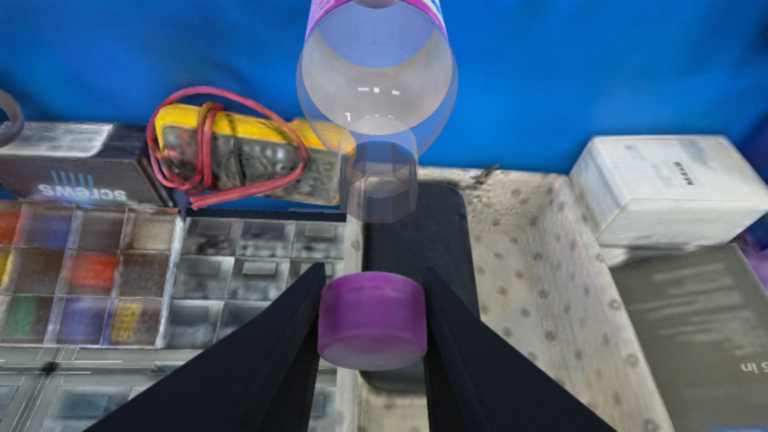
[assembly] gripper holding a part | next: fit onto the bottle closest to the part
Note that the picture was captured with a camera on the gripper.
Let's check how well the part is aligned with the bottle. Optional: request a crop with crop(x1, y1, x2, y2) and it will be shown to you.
crop(230, 110, 510, 390)
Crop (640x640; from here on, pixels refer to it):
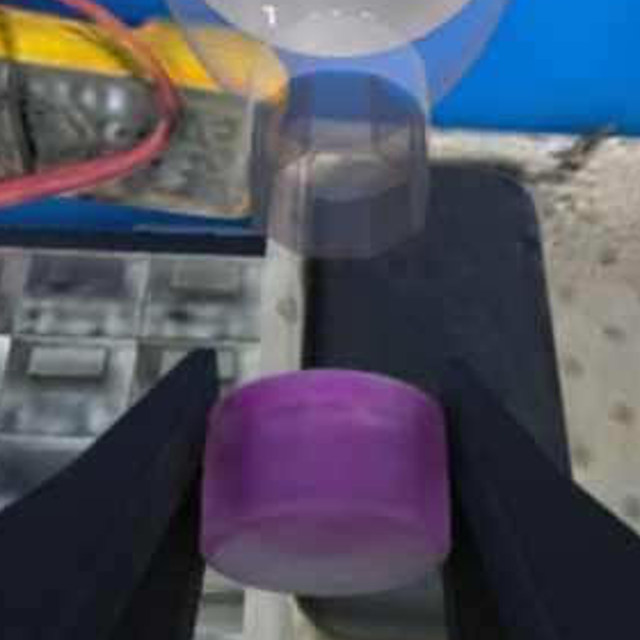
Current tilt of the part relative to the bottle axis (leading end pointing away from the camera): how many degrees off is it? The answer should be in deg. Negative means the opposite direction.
1
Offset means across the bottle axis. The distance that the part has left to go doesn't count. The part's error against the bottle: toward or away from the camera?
Away
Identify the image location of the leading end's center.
(326, 426)
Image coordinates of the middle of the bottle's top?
(338, 206)
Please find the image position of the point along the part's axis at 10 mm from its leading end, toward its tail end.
(326, 503)
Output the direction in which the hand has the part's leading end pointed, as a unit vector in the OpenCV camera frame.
[-0.01, -0.79, 0.61]
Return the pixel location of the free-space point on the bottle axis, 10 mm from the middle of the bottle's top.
(339, 269)
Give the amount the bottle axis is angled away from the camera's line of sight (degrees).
51
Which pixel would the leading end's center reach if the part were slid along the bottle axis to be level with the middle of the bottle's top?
(326, 269)
